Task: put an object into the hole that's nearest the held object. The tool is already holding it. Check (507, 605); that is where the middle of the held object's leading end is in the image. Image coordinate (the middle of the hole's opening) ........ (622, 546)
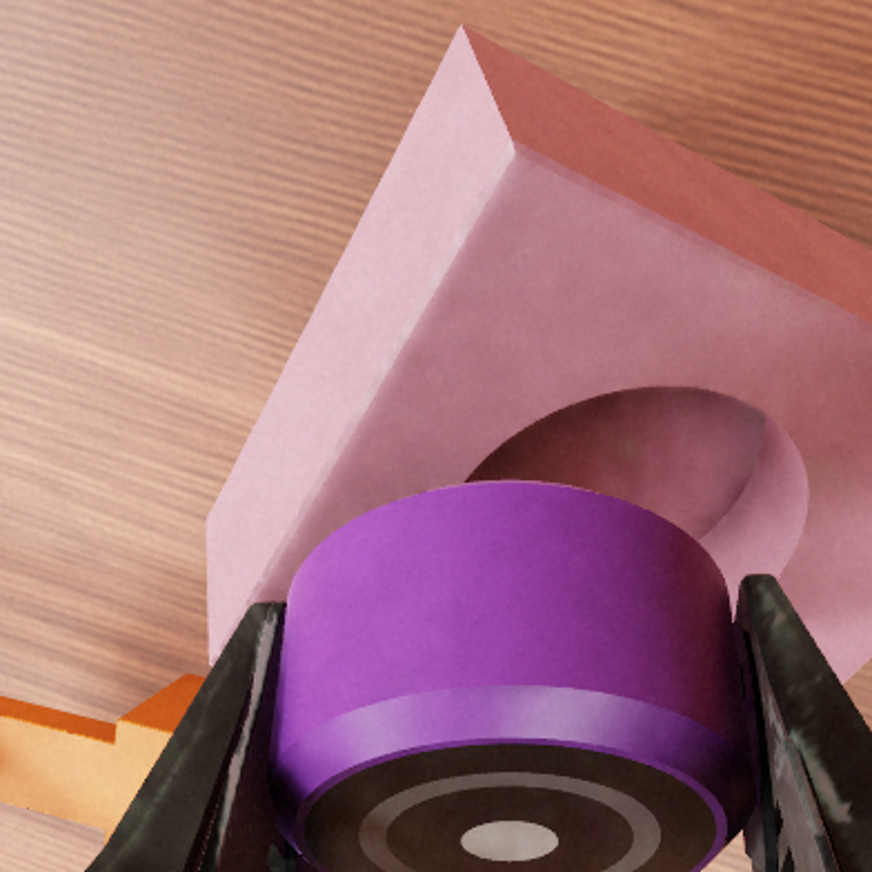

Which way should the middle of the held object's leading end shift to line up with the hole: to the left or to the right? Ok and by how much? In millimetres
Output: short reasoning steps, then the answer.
Leading end at (507, 605), hole at (622, 546)
Gap along the axis ≈ 17.6 mm
Pushed straight in, it lands at (479, 498)
Its miss has a component of 121.0 px to the left
Scale that way ≈ 8.31 px/mm
Offset = 121.0 / 8.31 = 14.6 mm
Final answer: 14.6 mm right
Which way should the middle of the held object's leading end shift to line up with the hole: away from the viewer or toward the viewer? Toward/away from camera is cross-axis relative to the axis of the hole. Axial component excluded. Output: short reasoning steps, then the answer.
Leading end at (507, 605), hole at (622, 546)
Gap along the axis ≈ 17.6 mm
Pushed straight in, it lands at (479, 498)
Its miss has a component of 90.4 px toward the viewer
Scale that way ≈ 5.97 px/mm
Offset = 90.4 / 5.97 = 15.1 mm
Final answer: Away
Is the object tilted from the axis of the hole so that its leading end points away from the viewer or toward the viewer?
Toward
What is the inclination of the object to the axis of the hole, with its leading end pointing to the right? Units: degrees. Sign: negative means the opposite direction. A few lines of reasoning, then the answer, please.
Leading end at (507, 605)
20 mm back along its center line: (509, 774)
If it were straight, that would be at (547, 755)
The difference has a component of 44.2 px to the left
At about 10.42 px/mm, that's 44.2 / 10.42 = 4.2 mm
Its back end leans asin(4.2 / 20) = 12° that way, so its leading end points to the right
Final answer: 12
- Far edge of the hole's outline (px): (653, 661)
